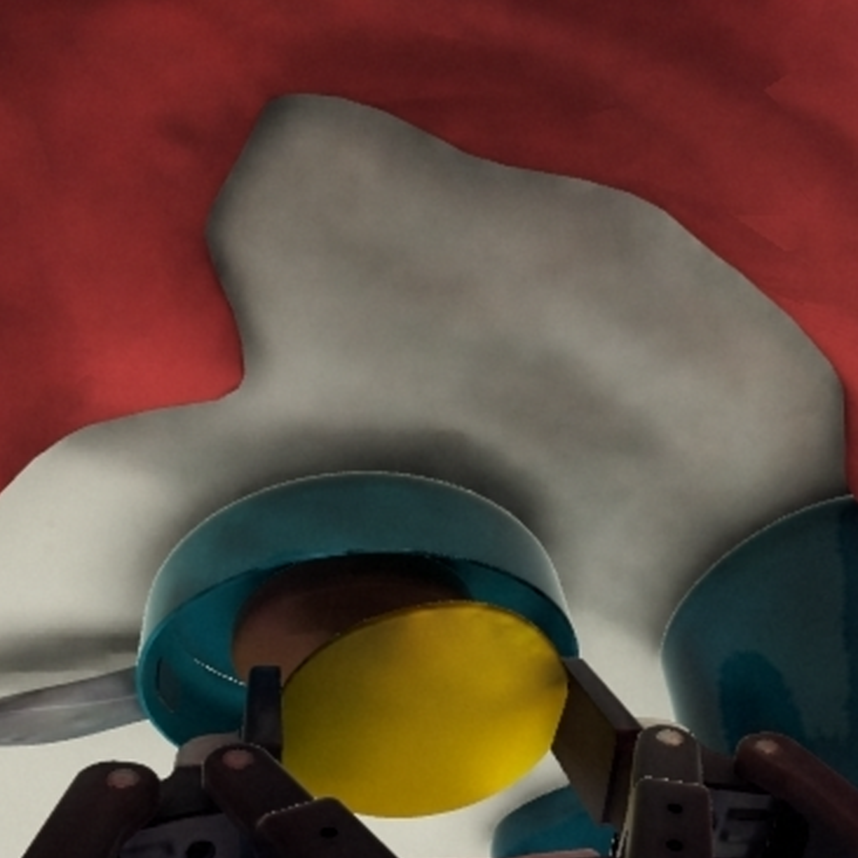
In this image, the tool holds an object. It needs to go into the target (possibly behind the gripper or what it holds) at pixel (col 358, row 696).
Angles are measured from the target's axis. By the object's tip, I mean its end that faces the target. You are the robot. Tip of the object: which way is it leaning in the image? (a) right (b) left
b
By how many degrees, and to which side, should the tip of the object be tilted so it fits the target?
3° to the right
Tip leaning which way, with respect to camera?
Away from the camera.
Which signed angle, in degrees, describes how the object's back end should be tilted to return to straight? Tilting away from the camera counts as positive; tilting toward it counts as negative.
+15°
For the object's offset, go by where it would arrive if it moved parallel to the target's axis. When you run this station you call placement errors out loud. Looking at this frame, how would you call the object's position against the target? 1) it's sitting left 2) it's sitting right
2
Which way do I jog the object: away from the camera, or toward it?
away
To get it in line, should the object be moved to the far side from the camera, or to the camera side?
To the far side from the camera, 19.7 mm.
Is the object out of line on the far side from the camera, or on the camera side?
On the camera side, 19.7 mm.
